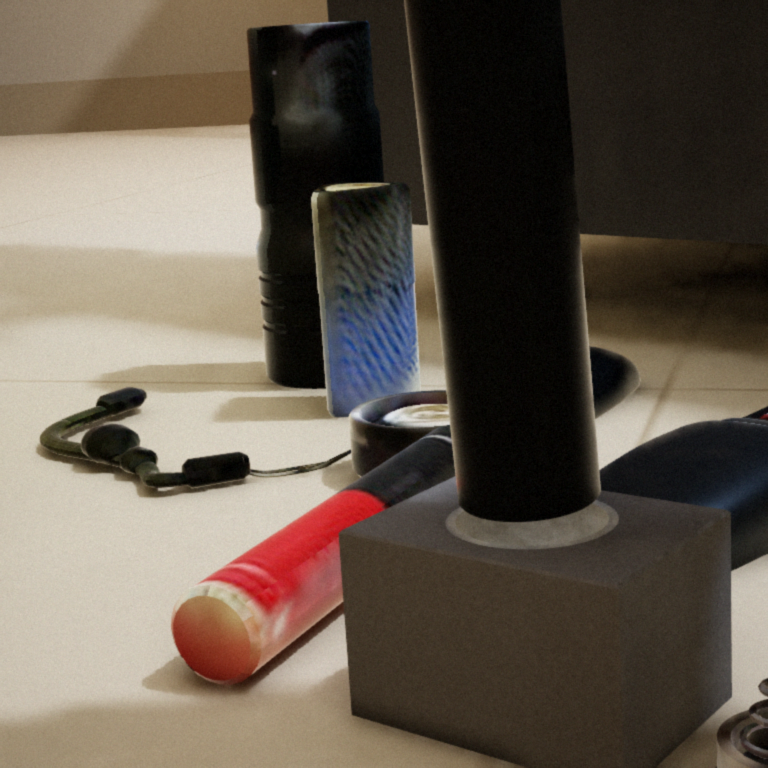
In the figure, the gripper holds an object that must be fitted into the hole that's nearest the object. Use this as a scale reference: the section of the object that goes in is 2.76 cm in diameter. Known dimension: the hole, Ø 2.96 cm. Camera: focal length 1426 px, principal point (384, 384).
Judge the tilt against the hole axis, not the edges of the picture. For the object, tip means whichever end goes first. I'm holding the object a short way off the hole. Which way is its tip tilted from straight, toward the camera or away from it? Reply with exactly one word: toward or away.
away
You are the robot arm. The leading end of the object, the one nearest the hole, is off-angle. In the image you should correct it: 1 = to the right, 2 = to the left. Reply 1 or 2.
2
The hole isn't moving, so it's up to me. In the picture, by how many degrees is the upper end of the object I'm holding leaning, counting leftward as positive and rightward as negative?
3°
